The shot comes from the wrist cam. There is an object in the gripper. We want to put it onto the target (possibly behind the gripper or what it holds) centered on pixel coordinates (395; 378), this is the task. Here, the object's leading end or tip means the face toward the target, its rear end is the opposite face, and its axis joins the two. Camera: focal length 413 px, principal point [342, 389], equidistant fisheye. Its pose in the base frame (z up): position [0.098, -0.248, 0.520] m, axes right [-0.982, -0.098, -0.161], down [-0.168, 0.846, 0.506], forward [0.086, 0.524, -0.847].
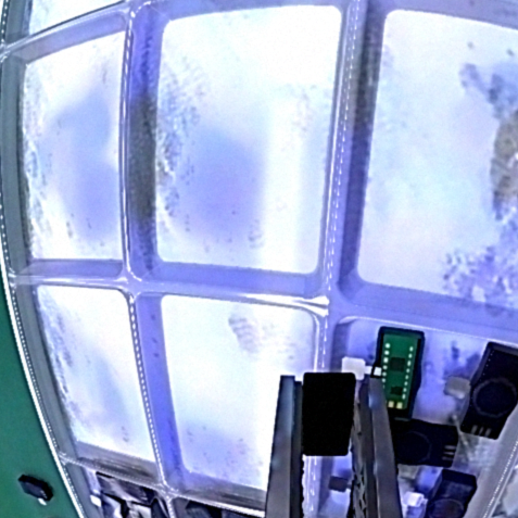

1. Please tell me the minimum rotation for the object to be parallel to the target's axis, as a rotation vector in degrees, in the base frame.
[7, 14, 0]

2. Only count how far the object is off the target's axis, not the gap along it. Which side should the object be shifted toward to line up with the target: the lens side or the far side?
the lens side

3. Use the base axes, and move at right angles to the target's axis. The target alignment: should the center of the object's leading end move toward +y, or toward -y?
-y

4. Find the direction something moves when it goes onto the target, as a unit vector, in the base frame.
[0.00, 0.00, -1.00]

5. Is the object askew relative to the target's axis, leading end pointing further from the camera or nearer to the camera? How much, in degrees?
nearer, 6°

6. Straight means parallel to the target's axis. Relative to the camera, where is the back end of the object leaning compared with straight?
Away from the camera

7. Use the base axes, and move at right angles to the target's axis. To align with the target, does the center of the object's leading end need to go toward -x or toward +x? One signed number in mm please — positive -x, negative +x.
+19.3

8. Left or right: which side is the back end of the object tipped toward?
Right

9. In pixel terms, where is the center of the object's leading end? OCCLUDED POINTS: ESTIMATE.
[327, 415]

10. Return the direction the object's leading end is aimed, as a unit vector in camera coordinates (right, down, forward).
[-0.06, -0.63, 0.77]

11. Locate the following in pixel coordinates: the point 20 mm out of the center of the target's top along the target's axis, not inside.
[392, 411]

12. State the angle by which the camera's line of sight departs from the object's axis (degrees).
43°

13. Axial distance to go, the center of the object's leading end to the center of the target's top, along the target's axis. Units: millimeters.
17.1 mm

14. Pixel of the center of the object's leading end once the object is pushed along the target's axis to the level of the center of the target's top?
[336, 387]
